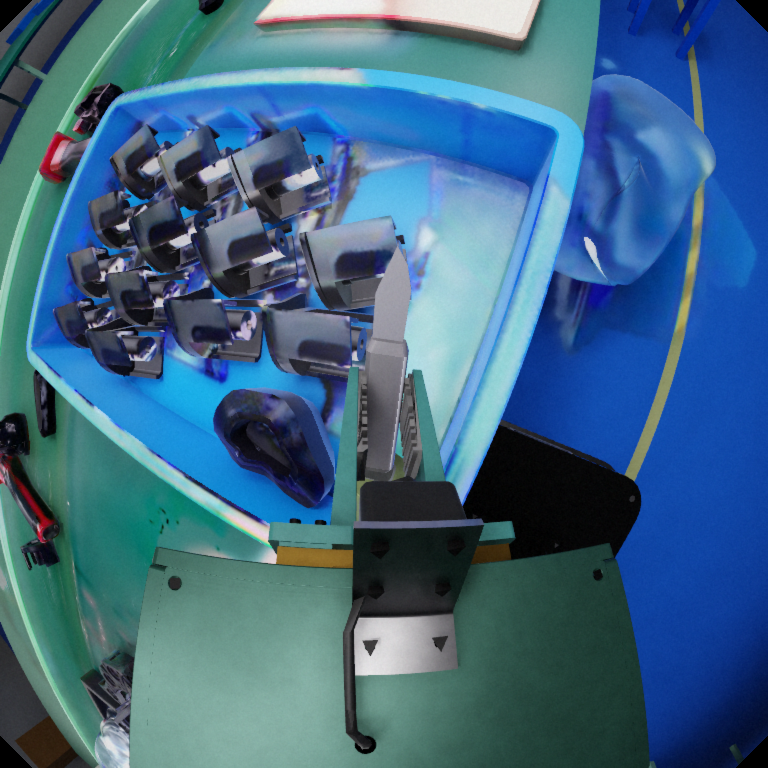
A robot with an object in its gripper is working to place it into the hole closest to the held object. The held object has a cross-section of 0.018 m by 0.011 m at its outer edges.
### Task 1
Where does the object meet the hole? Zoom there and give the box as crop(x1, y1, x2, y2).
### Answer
crop(300, 360, 440, 500)
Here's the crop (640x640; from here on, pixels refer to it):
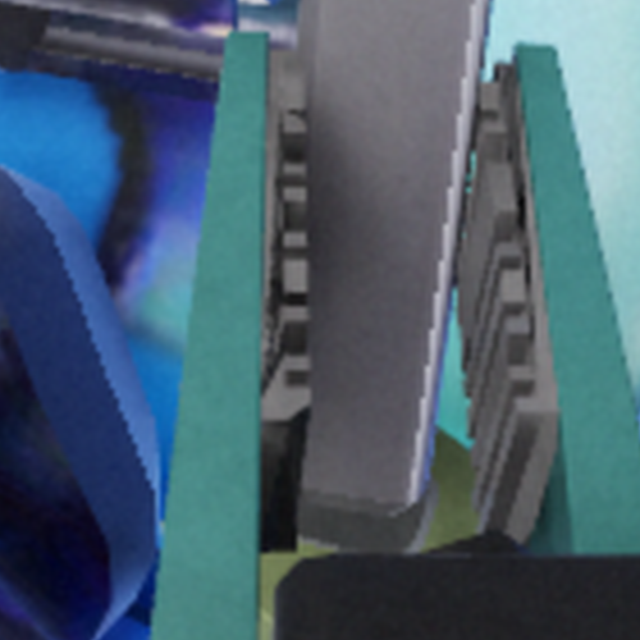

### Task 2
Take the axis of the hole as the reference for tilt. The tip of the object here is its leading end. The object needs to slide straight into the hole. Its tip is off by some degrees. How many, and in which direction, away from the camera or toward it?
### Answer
3 degrees, toward the camera.

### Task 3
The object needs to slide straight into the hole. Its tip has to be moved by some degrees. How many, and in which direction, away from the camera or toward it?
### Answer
3 degrees, away from the camera.
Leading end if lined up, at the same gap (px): (336, 480)
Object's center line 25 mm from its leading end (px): (365, 328)
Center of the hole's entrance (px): (335, 496)
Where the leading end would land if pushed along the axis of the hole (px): (348, 502)

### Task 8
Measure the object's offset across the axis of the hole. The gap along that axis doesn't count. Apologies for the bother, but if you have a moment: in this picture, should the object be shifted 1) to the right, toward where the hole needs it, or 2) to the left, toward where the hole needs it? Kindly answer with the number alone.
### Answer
2
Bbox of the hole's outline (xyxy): [230, 433, 436, 563]

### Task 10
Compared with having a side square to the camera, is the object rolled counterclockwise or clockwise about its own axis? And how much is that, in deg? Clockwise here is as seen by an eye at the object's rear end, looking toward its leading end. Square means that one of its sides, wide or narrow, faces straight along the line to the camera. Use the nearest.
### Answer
6° clockwise
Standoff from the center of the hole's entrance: 3.1 mm
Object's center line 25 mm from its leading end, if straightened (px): (364, 335)

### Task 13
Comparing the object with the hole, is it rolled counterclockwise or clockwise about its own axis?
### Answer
Counterclockwise

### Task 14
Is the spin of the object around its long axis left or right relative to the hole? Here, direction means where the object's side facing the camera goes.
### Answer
Right
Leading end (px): (350, 486)
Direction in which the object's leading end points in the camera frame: [-0.08, 0.84, 0.54]
